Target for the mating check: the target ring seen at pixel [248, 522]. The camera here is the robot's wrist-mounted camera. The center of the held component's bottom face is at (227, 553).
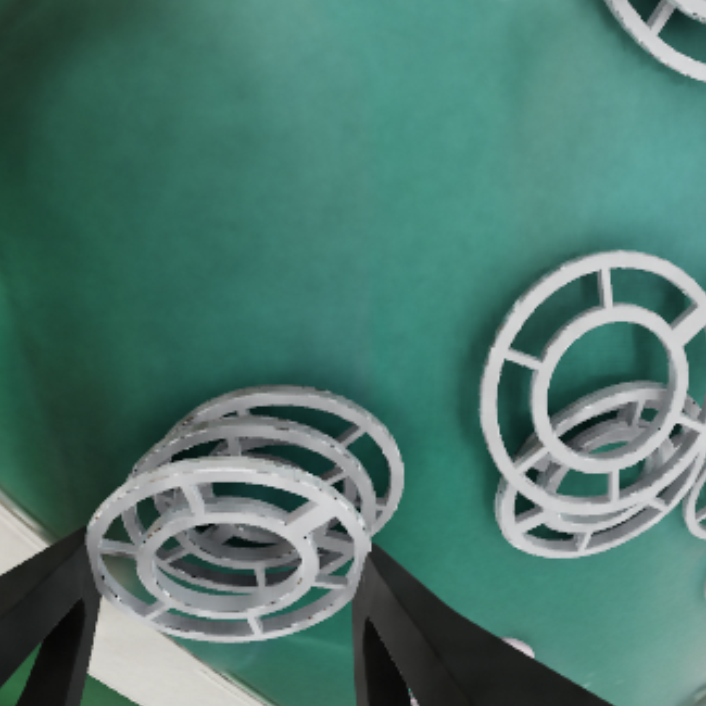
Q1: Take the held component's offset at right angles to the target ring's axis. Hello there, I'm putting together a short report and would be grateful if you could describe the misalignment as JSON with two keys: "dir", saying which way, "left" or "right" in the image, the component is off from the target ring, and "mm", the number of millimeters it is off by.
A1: {"dir": "left", "mm": 4.0}
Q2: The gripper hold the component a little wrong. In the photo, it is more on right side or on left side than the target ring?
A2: Left side
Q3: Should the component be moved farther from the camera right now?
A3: Yes
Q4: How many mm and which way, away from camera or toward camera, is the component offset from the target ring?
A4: 5.2 mm toward the camera.
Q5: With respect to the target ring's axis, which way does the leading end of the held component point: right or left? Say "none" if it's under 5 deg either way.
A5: none
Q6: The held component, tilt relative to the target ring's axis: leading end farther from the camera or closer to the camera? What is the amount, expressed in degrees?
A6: 0 deg
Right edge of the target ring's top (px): (375, 523)
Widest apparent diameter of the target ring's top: 255 px
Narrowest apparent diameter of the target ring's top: 167 px
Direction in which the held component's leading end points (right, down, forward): [-0.02, -0.63, 0.78]
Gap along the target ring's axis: 12.1 mm
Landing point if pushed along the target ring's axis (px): (229, 505)
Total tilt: 1 deg
